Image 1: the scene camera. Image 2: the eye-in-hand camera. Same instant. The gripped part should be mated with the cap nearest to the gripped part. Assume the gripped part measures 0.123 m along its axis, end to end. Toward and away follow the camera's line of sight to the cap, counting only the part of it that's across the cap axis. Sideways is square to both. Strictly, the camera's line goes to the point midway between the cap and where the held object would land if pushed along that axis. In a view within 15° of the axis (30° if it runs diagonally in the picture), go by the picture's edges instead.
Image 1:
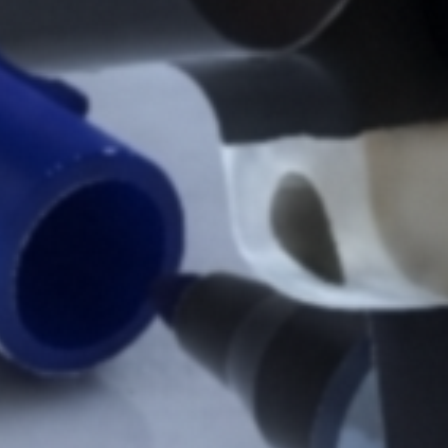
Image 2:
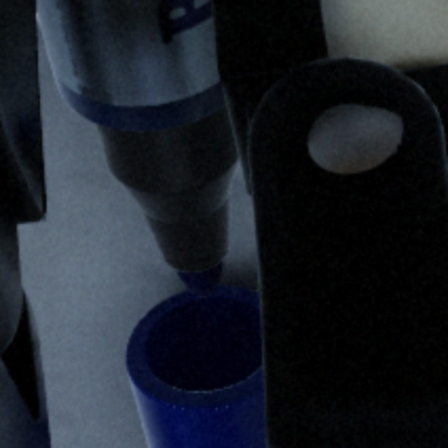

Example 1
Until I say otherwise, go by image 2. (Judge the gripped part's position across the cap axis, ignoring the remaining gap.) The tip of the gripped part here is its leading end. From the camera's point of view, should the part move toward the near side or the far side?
Toward the far side.
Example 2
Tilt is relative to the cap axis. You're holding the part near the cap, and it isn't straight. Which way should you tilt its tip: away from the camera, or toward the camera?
toward
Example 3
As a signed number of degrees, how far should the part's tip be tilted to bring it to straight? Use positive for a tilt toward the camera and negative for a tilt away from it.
+5°
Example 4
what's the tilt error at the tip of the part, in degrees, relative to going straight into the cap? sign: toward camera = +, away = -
-5°
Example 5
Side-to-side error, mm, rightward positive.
0.7 mm
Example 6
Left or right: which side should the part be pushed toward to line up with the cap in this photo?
left
